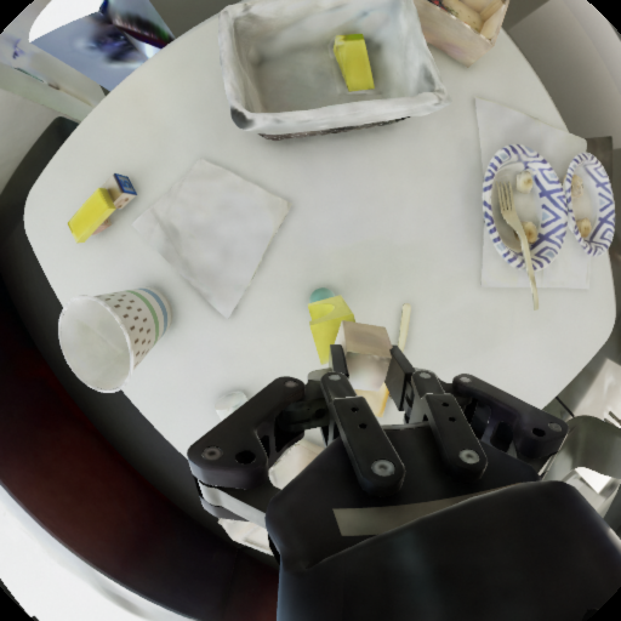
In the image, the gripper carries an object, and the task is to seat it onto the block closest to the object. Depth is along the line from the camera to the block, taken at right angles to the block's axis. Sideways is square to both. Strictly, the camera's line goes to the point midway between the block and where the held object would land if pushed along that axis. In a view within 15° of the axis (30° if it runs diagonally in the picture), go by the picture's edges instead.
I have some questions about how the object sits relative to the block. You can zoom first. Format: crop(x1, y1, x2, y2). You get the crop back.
crop(290, 280, 420, 410)
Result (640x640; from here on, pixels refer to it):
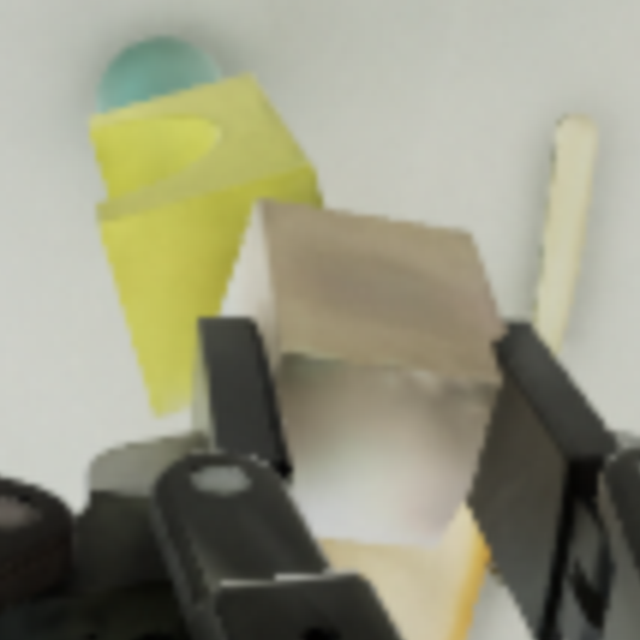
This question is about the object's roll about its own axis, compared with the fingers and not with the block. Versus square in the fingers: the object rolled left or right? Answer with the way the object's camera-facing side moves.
right
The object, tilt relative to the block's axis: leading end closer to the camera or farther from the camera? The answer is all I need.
closer
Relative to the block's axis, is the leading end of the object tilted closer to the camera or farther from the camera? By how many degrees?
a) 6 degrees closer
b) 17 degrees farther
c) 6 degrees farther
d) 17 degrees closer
d
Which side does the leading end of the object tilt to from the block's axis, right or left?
right
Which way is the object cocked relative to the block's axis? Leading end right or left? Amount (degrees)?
9 degrees right
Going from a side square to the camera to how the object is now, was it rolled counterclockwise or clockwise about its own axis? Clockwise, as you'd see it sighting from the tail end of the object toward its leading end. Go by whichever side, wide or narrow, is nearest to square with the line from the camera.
clockwise
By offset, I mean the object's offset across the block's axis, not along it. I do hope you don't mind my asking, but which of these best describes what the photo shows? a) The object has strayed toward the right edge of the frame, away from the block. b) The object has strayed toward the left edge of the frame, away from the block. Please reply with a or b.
a
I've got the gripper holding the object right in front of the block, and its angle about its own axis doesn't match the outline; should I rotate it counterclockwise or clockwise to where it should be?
Rotate it 27° counterclockwise.
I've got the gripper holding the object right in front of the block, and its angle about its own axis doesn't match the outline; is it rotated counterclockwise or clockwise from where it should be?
It's rotated 27° clockwise from where it should be.
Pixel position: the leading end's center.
x=334, y=300
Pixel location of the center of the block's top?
x=233, y=296
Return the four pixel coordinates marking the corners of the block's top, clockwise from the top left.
x=95, y=224, x=314, y=163, x=362, y=363, x=154, y=421
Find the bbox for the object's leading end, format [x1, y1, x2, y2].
[200, 194, 473, 392]
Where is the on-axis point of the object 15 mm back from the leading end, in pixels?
x=350, y=380
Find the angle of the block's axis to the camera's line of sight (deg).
22
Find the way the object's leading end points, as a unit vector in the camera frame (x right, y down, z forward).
[-0.01, -0.55, 0.83]
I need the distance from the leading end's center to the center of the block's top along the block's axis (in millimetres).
8
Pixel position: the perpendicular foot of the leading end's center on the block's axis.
x=240, y=318
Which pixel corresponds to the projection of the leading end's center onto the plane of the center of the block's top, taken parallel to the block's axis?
x=323, y=278
